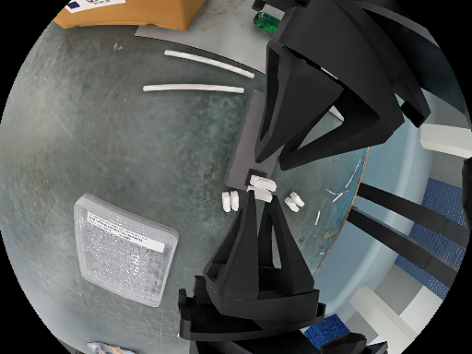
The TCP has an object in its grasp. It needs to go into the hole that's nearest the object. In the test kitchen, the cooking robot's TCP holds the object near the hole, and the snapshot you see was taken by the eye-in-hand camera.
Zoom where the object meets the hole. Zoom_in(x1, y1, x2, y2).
zoom_in(200, 120, 300, 220)
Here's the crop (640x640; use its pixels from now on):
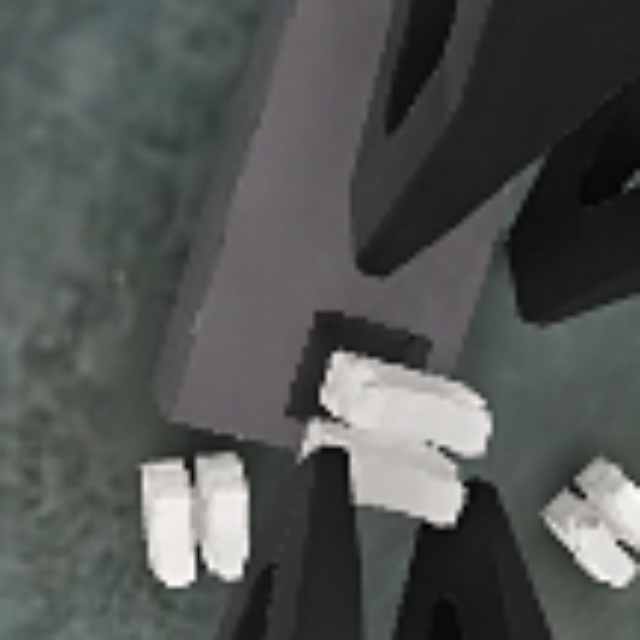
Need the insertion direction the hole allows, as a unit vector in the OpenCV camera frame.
[-0.20, -0.23, 0.95]
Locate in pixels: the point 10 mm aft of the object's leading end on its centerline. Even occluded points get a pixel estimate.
(404, 448)
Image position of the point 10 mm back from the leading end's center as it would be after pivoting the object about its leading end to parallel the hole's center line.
(405, 447)
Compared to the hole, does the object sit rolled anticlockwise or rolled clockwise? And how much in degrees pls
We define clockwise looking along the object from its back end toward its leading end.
0°
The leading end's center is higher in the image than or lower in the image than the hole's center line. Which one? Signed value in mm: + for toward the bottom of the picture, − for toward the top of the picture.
-1
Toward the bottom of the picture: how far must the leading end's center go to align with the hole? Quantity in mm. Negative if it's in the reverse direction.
1
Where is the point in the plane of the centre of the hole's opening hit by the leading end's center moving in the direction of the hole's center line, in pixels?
(319, 374)
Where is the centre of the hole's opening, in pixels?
(359, 377)
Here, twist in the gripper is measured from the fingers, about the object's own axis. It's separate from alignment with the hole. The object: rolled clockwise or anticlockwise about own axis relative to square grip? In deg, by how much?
0°
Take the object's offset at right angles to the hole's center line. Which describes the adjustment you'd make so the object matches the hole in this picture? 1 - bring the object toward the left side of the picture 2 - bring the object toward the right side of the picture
2
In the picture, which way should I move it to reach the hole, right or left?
right
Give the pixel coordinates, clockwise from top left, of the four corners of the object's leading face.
(334, 348), (461, 383), (420, 496), (293, 467)
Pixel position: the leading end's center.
(379, 424)
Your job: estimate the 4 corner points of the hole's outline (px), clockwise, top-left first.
(317, 306), (434, 339), (399, 444), (282, 416)
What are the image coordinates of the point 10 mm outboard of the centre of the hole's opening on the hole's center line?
(380, 393)
